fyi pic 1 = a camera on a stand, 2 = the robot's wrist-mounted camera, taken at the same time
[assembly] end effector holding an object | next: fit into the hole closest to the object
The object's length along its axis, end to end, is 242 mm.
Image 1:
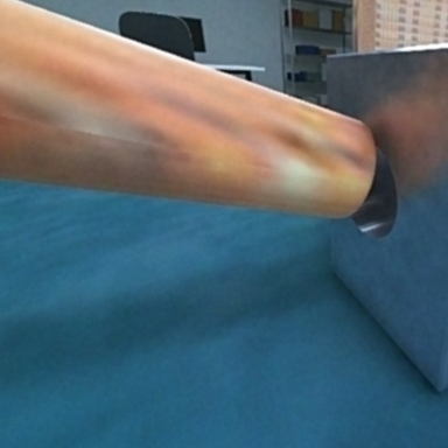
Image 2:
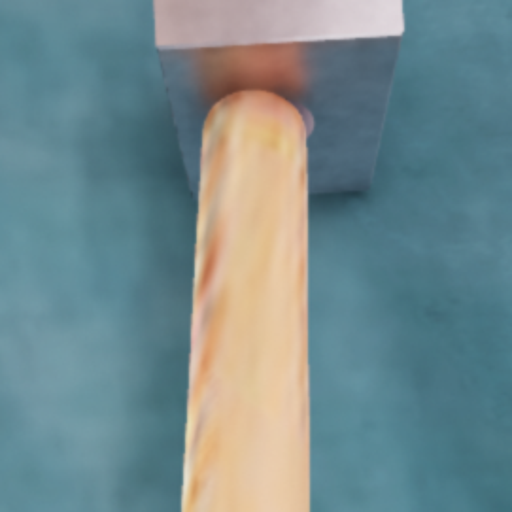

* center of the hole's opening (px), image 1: (364, 189)

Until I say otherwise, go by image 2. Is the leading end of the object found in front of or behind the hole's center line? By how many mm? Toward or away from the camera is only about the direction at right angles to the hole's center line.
5.7 mm in front

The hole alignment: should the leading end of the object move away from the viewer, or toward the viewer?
away
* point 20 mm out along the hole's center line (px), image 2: (265, 201)

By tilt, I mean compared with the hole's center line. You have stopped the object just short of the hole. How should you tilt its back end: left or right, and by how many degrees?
Right, 3°
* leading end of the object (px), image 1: (348, 170)
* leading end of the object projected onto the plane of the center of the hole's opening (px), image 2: (253, 115)
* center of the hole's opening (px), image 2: (260, 127)
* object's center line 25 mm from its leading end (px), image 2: (253, 206)

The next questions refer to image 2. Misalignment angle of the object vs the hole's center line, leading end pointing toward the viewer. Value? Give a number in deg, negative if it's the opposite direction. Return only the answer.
-20

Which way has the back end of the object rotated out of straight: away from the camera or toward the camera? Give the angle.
Toward the camera, 20°
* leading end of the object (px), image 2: (254, 131)
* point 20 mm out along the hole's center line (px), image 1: (294, 205)
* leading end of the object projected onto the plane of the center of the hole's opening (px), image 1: (361, 167)
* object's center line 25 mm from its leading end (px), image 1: (249, 147)
